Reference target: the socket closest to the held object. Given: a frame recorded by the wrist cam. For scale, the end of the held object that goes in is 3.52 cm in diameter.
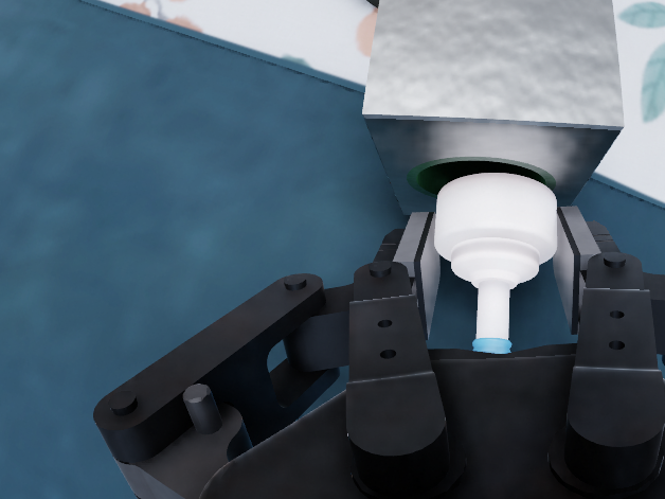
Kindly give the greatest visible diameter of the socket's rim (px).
129 px

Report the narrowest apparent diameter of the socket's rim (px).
41 px

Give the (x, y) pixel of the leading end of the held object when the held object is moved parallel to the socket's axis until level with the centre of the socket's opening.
[497, 190]

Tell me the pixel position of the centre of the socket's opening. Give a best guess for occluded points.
[481, 183]

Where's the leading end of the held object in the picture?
[496, 202]

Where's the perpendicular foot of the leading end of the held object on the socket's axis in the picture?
[480, 195]

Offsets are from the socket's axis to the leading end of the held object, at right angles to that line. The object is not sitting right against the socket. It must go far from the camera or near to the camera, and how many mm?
Near to the camera, by 6 mm.

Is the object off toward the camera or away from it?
away

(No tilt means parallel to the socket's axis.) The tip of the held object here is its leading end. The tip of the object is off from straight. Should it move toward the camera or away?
toward

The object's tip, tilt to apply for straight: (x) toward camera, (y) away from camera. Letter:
x

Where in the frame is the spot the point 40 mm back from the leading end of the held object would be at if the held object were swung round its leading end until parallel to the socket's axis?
[492, 339]
